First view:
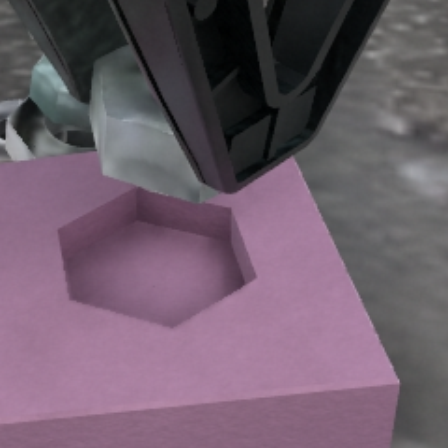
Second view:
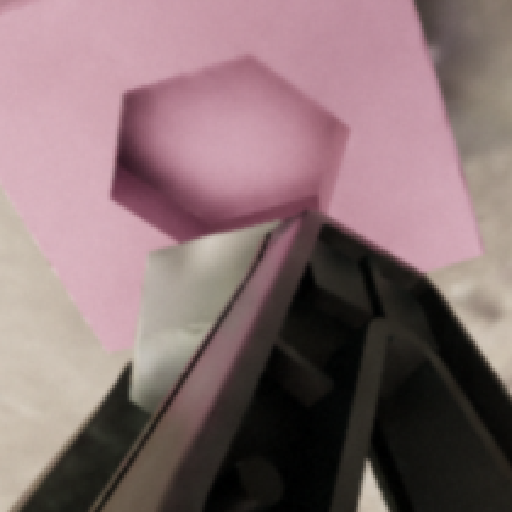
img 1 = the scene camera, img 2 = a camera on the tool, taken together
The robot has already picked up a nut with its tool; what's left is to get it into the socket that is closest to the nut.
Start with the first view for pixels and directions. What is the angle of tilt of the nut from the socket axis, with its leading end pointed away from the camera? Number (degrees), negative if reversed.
1
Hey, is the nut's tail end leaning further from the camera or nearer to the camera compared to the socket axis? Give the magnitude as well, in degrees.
1° nearer
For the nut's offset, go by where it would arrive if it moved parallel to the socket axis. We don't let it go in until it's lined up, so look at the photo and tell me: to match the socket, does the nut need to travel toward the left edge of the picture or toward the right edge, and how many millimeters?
Toward the left edge, 3 mm
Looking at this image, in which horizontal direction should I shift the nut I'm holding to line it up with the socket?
To the left.
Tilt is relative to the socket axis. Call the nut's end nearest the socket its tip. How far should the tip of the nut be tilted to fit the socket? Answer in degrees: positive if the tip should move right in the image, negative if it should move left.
+7°
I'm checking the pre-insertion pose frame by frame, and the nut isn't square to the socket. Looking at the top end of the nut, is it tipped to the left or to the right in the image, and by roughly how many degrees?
To the right, about 7°
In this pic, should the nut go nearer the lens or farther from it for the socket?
Nearer
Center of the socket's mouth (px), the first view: (152, 252)
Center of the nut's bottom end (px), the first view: (177, 145)
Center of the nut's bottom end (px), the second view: (252, 299)
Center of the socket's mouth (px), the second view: (227, 165)
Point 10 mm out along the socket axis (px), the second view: (225, 231)
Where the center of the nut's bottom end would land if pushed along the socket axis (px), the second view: (250, 189)
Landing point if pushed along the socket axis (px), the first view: (179, 242)
